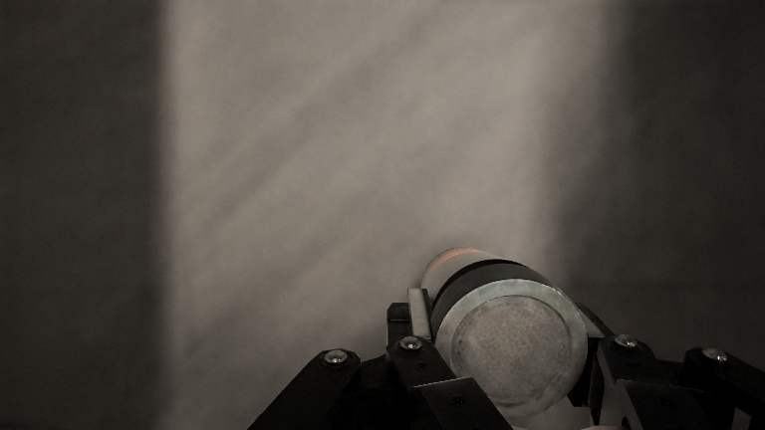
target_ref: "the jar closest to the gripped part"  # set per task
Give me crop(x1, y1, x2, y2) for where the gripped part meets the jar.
crop(340, 140, 630, 430)
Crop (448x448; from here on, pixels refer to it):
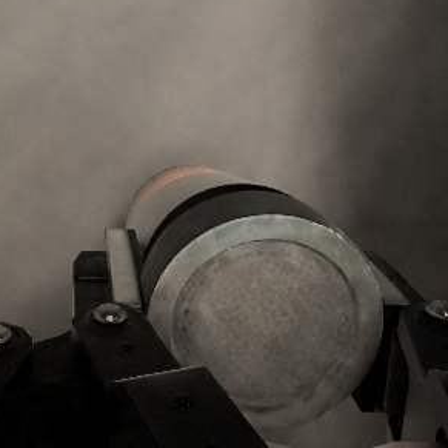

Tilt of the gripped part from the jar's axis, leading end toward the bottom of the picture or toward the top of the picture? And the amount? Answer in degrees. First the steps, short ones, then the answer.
Leading end at (246, 294)
10 mm back along its center line: (261, 320)
If it were straight, that would be at (257, 306)
The difference has a component of 14.5 px toward the bottom of the picture
At about 5.84 px/mm, that's 14.5 / 5.84 = 2.5 mm
Its back end leans asin(2.5 / 10) = 14° that way, so its leading end points toward the top of the picture
So: 14 deg up
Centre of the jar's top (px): (242, 287)
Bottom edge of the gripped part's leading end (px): (240, 391)
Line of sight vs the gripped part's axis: 30 deg
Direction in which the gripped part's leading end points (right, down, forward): [-0.01, -0.22, 0.97]
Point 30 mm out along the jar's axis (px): (278, 327)
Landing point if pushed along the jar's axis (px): (240, 287)
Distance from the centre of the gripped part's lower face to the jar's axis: 0.4 mm
